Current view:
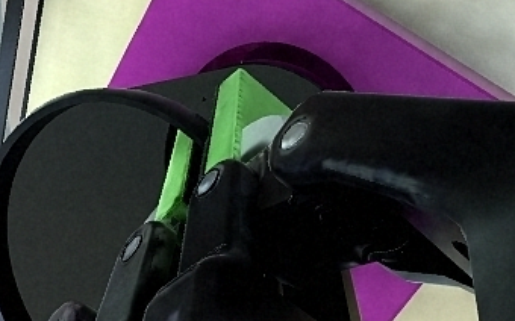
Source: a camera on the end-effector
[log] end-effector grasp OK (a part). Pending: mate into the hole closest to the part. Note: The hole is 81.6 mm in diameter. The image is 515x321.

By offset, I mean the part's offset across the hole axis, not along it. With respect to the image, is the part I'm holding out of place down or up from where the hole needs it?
down
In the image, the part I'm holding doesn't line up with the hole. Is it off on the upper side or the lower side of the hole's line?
lower
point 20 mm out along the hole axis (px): (247, 159)
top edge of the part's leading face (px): (266, 59)
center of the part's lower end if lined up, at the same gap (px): (266, 148)
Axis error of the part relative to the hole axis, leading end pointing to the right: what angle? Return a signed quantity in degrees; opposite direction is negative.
0
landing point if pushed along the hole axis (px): (266, 163)
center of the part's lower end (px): (265, 164)
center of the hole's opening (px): (267, 147)
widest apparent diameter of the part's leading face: 213 px
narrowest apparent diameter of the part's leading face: 191 px
